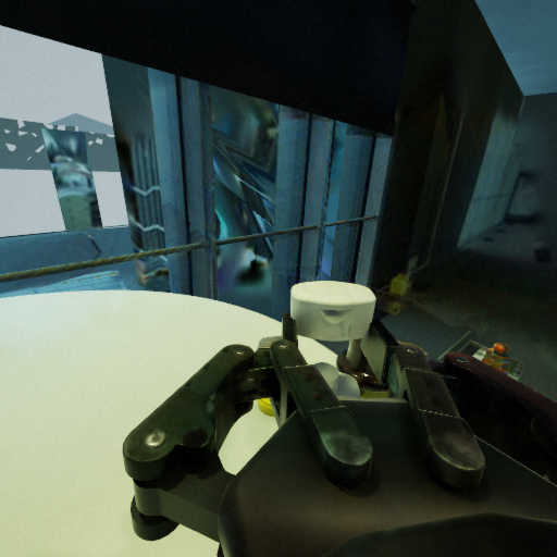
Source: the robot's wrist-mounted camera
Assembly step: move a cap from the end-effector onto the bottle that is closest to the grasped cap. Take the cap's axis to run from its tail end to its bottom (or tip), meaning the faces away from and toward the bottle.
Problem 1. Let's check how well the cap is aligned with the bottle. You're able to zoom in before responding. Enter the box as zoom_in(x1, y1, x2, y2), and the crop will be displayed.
zoom_in(270, 260, 410, 400)
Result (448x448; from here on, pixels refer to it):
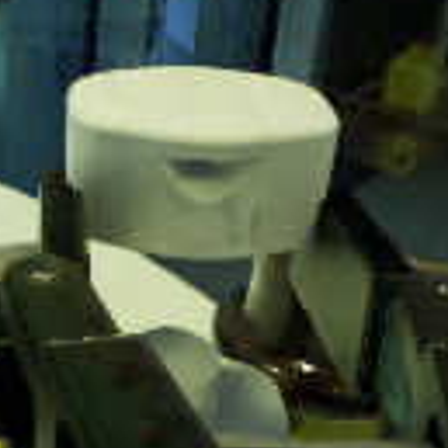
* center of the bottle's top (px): (174, 355)
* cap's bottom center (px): (188, 212)
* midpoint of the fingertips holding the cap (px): (183, 220)
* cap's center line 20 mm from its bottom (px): (199, 115)
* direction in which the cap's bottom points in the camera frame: [-0.02, 0.92, 0.38]
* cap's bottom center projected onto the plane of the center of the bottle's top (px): (174, 353)
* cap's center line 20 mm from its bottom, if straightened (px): (198, 113)

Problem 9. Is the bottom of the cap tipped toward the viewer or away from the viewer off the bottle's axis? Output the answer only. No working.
away

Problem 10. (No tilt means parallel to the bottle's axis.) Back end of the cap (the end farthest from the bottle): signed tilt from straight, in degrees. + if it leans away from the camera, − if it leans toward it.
-2.1°

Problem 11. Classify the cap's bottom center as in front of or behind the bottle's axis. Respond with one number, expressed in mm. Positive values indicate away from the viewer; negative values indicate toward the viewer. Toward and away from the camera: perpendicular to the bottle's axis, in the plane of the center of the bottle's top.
0.5
